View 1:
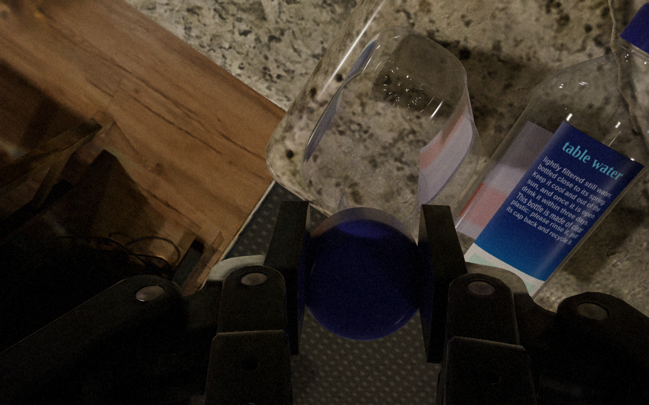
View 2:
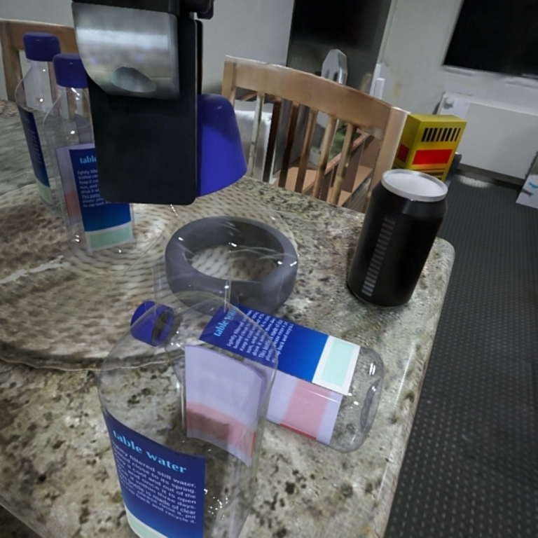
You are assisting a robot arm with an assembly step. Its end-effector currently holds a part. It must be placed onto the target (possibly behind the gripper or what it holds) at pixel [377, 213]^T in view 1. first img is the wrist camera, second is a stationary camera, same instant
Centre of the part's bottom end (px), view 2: [192, 180]
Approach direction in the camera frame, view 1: [0.17, -0.41, 0.90]
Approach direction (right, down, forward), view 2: [-0.11, 0.80, 0.58]
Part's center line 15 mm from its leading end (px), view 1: [362, 279]
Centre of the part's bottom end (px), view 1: [361, 263]

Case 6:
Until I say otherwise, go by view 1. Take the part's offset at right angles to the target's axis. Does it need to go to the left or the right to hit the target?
right

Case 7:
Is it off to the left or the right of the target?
left
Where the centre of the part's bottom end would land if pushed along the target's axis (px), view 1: [372, 213]
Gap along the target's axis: 31.5 mm

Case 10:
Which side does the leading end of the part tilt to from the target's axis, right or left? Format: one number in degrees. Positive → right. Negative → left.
-4.2

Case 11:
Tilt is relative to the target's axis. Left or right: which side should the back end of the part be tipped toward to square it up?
Left
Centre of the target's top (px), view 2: [192, 268]
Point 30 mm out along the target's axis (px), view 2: [192, 183]
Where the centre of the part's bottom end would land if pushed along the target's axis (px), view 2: [192, 271]

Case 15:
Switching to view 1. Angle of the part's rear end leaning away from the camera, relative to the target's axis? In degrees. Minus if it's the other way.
-16.6

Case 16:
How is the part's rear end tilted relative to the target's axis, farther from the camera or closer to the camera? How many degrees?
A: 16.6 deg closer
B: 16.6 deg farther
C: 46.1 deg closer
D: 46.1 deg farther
A
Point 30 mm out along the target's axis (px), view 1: [367, 260]

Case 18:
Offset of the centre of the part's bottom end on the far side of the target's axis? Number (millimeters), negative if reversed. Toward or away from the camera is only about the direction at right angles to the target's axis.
0.4
